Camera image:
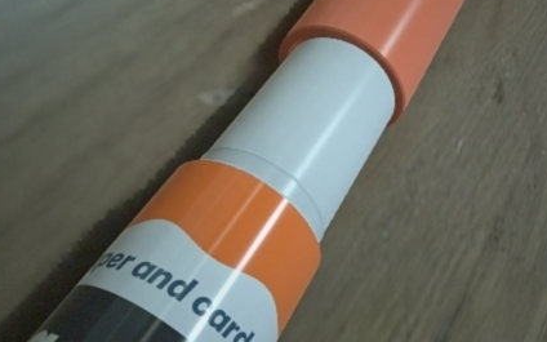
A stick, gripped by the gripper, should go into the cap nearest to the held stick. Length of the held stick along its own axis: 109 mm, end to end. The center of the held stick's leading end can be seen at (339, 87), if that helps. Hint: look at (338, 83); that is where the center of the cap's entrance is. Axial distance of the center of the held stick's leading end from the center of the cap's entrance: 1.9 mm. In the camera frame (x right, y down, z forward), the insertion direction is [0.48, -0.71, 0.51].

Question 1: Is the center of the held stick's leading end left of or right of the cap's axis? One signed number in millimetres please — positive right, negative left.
0.5
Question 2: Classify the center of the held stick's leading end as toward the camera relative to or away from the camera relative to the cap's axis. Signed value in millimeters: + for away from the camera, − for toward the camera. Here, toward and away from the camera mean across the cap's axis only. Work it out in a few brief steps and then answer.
Leading end at (339, 87), cap at (338, 83)
Gap along the axis ≈ 1.9 mm
Pushed straight in, it lands at (344, 80)
Its miss has a component of 5.7 px toward the camera
Scale that way ≈ 3.48 px/mm
Offset = 5.7 / 3.48 = 1.6 mm
Answer: -1.6
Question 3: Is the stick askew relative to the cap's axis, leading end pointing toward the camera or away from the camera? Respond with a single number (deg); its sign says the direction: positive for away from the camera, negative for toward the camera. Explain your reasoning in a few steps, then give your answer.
Leading end at (339, 87)
30 mm back along its center line: (251, 212)
If it were straight, that would be at (249, 223)
The difference has a component of 8.7 px toward the camera
At about 2.53 px/mm, that's 8.7 / 2.53 = 3.4 mm
Its back end leans asin(3.4 / 30) = 7° that way, so its leading end points away from the camera
Answer: 7
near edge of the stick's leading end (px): (364, 50)
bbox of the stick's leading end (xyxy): [287, 36, 395, 132]
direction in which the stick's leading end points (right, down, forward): [0.46, -0.65, 0.61]
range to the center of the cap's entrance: 10.2 cm
